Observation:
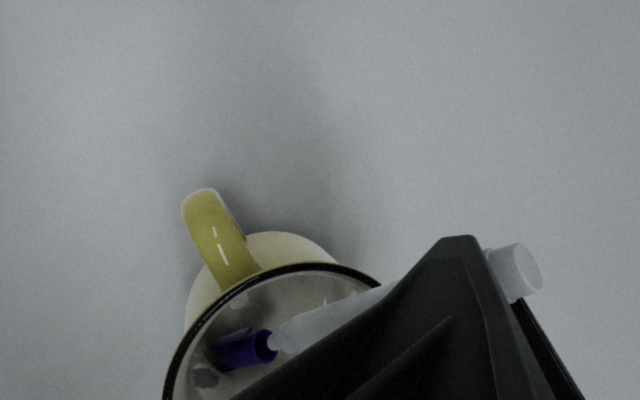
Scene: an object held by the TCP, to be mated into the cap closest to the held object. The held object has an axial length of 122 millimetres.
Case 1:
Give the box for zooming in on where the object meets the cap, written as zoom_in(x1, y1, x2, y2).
zoom_in(220, 290, 320, 390)
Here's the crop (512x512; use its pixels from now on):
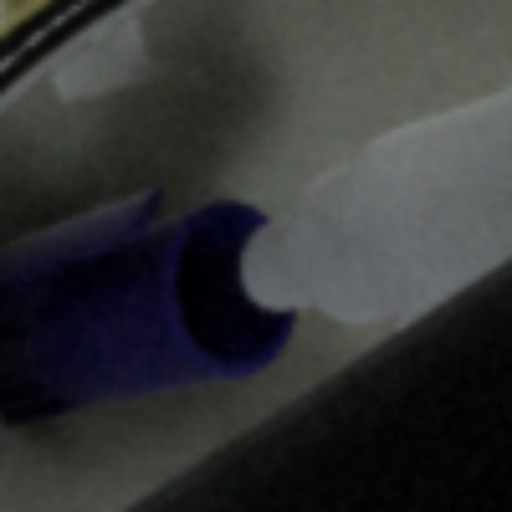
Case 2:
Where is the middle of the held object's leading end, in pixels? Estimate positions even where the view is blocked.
(231, 280)
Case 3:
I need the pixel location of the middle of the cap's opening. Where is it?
(234, 286)
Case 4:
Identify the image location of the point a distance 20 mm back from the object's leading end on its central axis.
(357, 243)
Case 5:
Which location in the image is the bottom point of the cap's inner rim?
(248, 361)
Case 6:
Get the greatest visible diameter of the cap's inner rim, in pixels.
149 px
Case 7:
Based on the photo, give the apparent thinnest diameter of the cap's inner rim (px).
114 px
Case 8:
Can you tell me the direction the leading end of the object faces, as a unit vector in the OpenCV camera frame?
[-0.63, 0.42, 0.66]
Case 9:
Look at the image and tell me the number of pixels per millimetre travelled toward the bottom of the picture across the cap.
11.3
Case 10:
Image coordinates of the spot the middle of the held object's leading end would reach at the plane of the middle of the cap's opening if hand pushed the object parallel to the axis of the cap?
(195, 290)
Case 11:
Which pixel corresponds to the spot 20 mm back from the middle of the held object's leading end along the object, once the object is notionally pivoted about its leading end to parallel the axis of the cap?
(372, 241)
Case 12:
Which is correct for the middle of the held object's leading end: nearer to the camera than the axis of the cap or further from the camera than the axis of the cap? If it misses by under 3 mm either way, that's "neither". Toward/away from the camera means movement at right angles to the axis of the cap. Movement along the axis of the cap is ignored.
nearer
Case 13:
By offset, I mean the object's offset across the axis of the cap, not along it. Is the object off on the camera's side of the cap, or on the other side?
the camera's side
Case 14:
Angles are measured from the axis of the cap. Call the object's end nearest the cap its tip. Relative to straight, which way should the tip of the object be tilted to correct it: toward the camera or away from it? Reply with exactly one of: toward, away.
toward
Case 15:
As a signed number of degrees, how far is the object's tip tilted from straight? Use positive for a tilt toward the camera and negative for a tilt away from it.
-4.6°
